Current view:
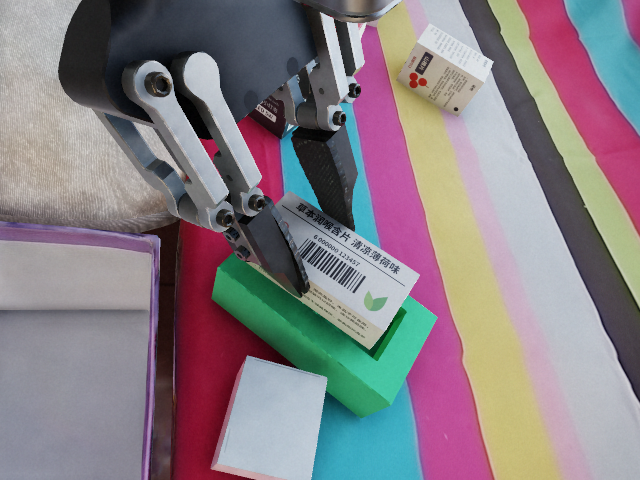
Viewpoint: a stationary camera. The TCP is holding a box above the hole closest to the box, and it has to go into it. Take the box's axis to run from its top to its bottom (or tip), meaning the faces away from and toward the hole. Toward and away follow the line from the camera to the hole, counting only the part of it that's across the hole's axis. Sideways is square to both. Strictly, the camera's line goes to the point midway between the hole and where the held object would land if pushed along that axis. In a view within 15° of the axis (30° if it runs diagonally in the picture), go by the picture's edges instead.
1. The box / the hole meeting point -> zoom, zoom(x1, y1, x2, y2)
zoom(130, 110, 460, 440)
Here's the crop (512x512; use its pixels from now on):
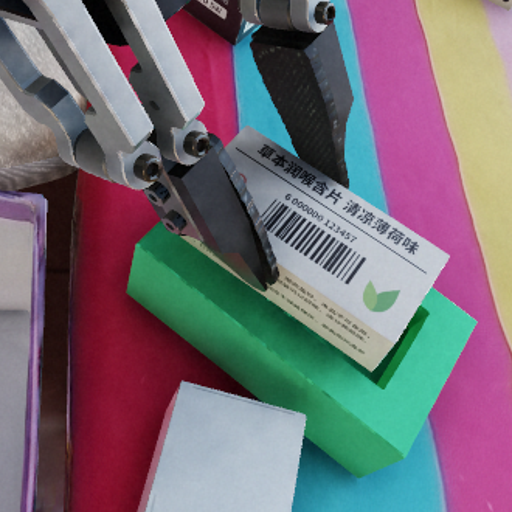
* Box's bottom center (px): [301, 264]
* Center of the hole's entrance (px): [317, 279]
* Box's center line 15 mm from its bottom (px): [308, 242]
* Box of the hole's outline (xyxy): [197, 180, 431, 391]
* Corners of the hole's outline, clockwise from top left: [258, 180], [431, 312], [384, 391], [197, 244]
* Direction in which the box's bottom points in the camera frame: [-0.13, 0.51, 0.85]
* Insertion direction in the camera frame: [-0.29, 0.50, 0.82]
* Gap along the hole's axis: 0.65 cm
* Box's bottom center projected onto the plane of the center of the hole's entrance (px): [295, 272]
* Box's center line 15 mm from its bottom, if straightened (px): [316, 243]
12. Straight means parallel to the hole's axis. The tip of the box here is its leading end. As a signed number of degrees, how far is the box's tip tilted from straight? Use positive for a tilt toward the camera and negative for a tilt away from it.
-5°
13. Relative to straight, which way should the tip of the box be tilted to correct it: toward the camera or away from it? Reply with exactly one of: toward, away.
toward
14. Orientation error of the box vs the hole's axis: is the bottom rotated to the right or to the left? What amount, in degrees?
7° right
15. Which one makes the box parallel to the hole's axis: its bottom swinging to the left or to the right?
Left
